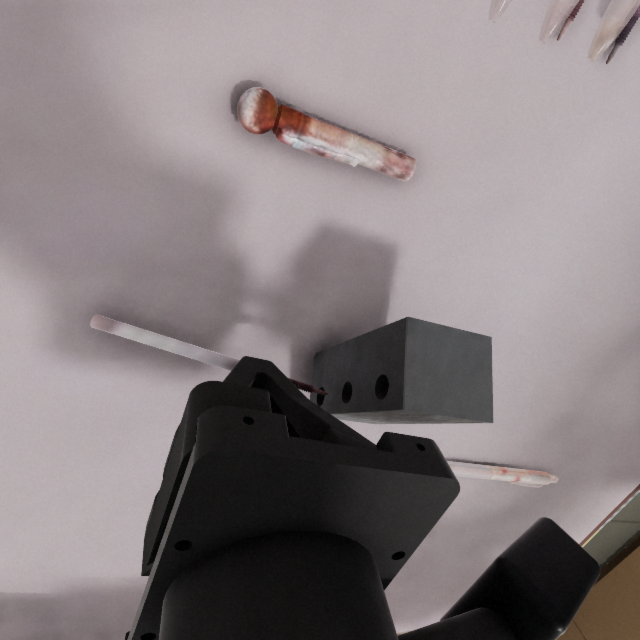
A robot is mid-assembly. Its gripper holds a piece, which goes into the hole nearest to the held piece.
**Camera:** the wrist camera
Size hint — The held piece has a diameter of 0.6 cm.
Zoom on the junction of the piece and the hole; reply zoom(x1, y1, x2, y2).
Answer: zoom(270, 350, 370, 450)
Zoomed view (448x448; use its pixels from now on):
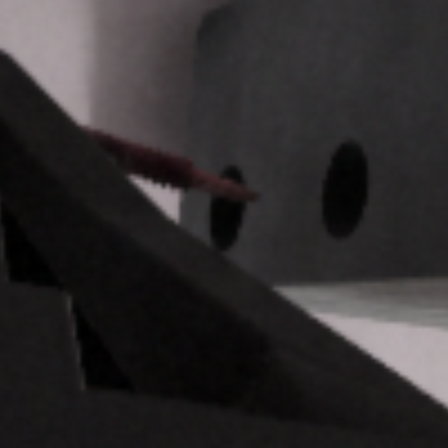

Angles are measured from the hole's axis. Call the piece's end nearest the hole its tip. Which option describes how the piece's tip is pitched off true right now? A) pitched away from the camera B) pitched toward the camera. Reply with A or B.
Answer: B

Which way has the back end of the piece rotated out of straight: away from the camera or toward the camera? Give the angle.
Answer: Away from the camera, 10°

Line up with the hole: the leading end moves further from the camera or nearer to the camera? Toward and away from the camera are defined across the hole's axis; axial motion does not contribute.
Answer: Nearer

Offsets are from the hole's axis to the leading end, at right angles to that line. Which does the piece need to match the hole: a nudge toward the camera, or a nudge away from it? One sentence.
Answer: It needs a nudge toward the camera.

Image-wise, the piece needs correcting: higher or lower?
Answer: Higher

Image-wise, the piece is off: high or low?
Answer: Low

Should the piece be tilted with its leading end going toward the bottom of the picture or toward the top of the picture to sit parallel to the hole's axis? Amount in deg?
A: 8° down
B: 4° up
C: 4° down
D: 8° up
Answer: D

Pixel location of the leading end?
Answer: x=258, y=198

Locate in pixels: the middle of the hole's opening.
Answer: x=344, y=190

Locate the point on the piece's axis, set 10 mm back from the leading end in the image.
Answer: x=171, y=171

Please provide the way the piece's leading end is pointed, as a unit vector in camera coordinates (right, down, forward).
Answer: [0.93, 0.32, 0.18]

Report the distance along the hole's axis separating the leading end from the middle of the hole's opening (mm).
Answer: 7 mm

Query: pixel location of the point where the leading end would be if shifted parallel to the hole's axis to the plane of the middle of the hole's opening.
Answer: x=317, y=207
